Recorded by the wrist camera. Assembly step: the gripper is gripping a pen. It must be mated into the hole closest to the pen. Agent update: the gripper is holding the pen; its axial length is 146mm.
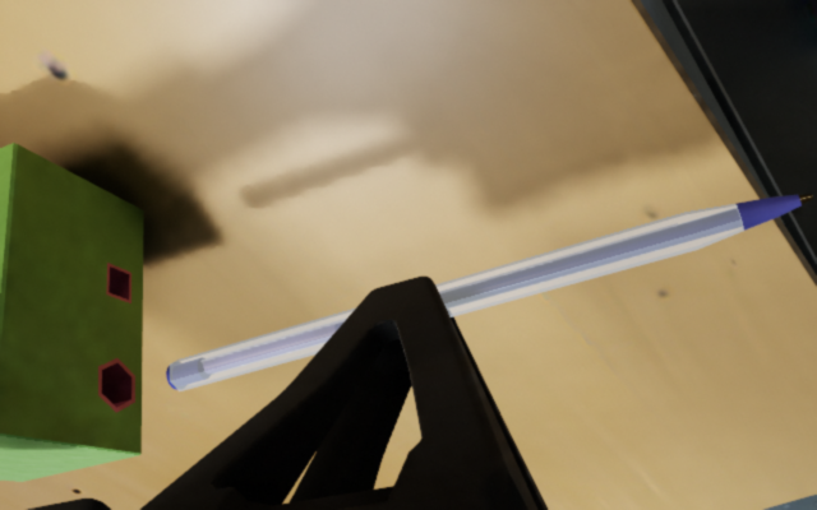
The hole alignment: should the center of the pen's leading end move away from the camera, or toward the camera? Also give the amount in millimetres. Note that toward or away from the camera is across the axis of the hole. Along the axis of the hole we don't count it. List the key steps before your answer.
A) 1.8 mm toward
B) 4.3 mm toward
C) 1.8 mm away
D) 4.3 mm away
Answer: Leading end at x=174, y=378, hole at x=117, y=384
Gap along the axis ≈ 15.7 mm
Pushed straight in, it lands at x=123, y=391
Its miss has a component of 4.9 px away from the camera
Scale that way ≈ 2.8 px/mm
Offset = 4.9 / 2.8 = 1.8 mm
Answer: A
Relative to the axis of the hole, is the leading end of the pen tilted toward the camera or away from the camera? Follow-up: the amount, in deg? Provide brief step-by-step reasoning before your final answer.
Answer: If it were straight, the pen would be seen about 53° from end-on
It's seen about 53° from end-on
Its rear end leans 53 - 53 = 0°
Answer: 0°
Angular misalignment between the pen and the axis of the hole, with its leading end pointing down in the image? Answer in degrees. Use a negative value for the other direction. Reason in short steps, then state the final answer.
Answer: Leading end at x=174, y=378
50 mm back along its center line: x=354, y=327
If it were straight, that would be at x=355, y=331
The difference has a component of 4.0 px up in the image
At about 4.48 px/mm, that's 4.0 / 4.48 = 0.9 mm
Its rear end leans asin(0.9 / 50) = 1° that way, so its leading end points down in the image
Answer: 1
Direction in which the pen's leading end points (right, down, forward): [-0.90, 0.28, 0.33]
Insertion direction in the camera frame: [-0.91, 0.26, 0.33]
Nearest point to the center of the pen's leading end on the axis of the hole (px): x=167, y=371
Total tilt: 1°
